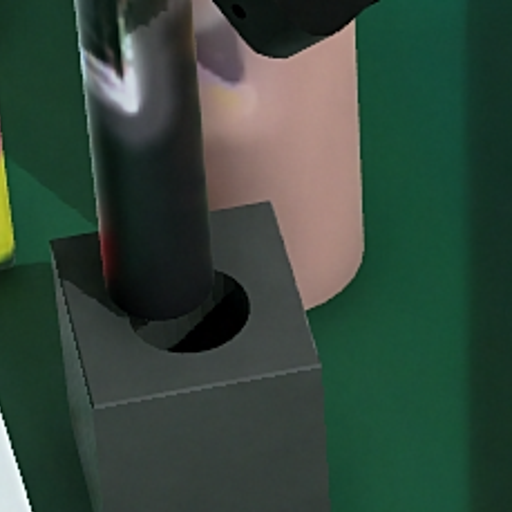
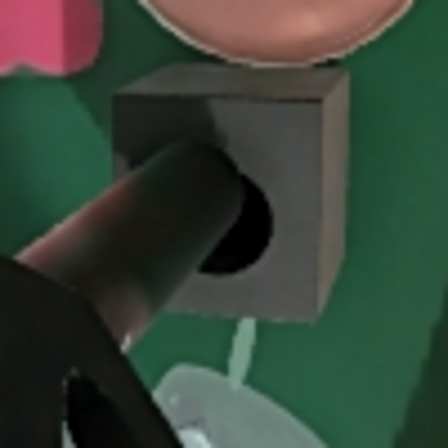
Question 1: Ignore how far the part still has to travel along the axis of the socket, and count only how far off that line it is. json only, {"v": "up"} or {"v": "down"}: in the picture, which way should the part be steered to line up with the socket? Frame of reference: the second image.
{"v": "down"}
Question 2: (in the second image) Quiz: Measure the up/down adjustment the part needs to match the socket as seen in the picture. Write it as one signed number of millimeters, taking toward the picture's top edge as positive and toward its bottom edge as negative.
-6 mm
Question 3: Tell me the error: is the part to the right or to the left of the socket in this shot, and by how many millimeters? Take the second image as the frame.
To the left, 4 millimeters
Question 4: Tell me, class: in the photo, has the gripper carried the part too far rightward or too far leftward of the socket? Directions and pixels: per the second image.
It has carried it too far leftward.
